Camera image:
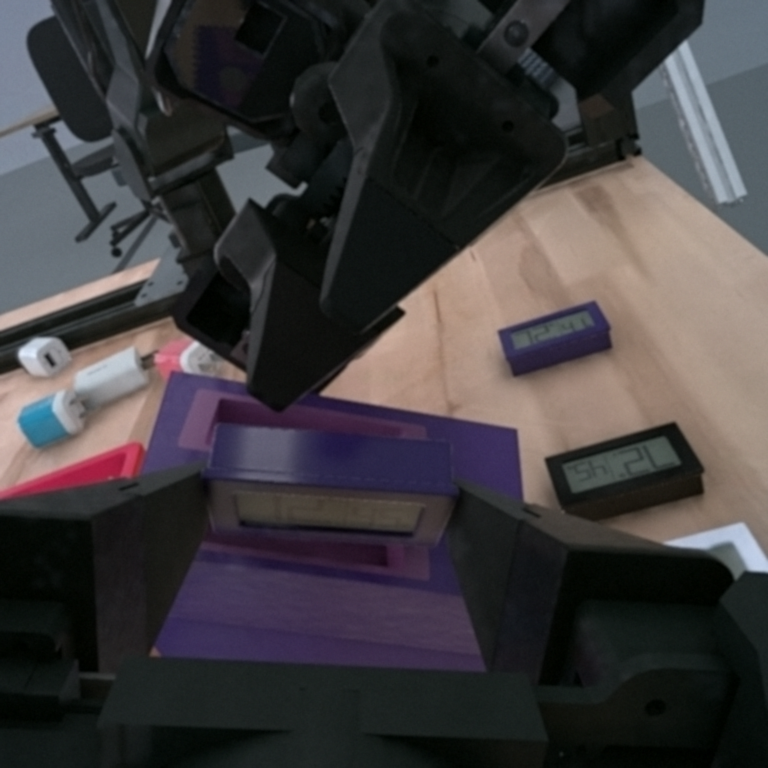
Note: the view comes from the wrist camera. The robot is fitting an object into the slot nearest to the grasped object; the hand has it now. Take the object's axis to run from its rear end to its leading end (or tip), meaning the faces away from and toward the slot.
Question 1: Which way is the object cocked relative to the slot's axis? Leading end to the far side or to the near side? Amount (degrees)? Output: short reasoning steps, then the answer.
If it were straight, the object would be seen about 30° from end-on
It's seen about 23° from end-on
Its rear end leans 30 - 23 = 7° to the near side, so its leading end points to the far side
So: far side, 7°
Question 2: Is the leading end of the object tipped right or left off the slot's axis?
right
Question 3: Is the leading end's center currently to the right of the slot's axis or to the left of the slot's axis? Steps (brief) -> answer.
Leading end at (327, 514), slot at (298, 525)
Gap along the axis ≈ 10.8 mm
Pushed straight in, it lands at (321, 534)
Its miss has a component of 24.6 px right
Scale that way ≈ 3.63 px/mm
Offset = 24.6 / 3.63 = 6.8 mm
So: right
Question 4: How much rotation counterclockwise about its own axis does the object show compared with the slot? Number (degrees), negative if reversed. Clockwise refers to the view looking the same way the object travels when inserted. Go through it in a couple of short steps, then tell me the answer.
Across its leading end, its midline runs from (218, 507) to (434, 522)
Matched to the slot, that would run from (219, 504) to (434, 525)
So it's rolled about 2° counterclockwise
So: +2
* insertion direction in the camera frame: [-0.21, 0.62, 0.76]
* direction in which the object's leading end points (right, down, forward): [-0.10, 0.55, 0.83]
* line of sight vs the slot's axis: 29°
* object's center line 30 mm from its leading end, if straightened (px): (347, 452)
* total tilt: 8°
